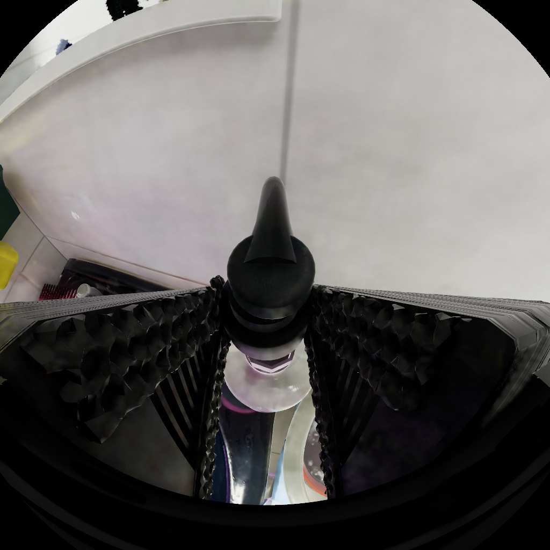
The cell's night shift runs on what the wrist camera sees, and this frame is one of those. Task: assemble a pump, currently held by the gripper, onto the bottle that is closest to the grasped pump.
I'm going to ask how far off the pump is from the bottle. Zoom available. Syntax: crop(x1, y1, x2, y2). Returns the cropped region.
crop(190, 230, 370, 410)
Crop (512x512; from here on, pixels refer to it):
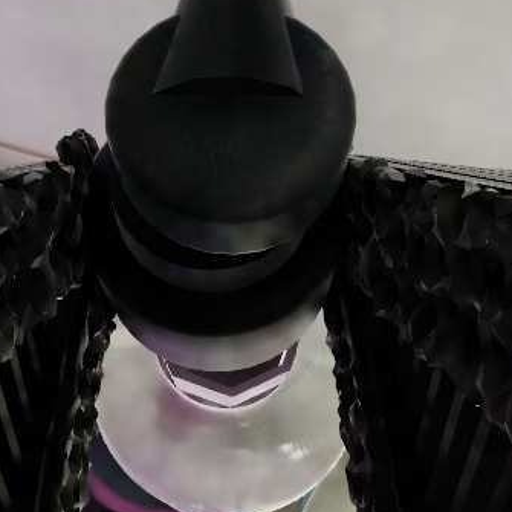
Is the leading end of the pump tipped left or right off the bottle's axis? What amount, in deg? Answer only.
1° right
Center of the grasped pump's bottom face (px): (216,256)
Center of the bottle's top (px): (227,317)
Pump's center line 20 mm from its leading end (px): (214,191)
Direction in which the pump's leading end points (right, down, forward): [-0.02, 0.51, 0.86]
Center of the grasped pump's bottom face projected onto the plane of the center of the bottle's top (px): (216,298)
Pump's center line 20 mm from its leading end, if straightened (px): (217,192)
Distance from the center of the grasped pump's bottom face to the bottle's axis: 3.7 mm
